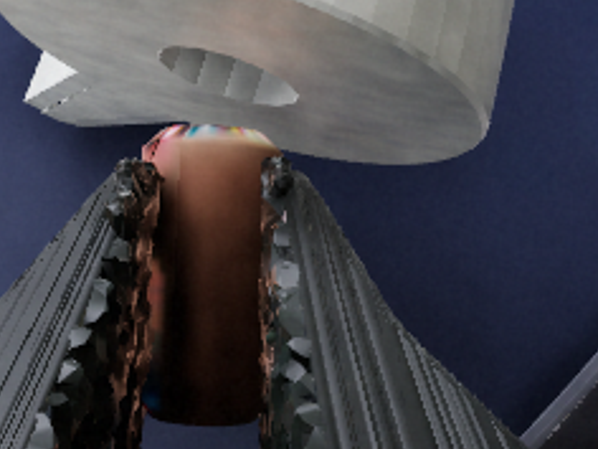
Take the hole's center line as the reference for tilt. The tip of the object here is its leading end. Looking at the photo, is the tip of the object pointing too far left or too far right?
It's pointing too far left.
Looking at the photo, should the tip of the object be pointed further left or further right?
It should be pointed further right.
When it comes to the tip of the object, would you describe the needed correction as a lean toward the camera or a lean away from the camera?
Away
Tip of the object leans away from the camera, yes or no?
No
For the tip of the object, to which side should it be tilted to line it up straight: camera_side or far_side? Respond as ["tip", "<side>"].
["tip", "far_side"]
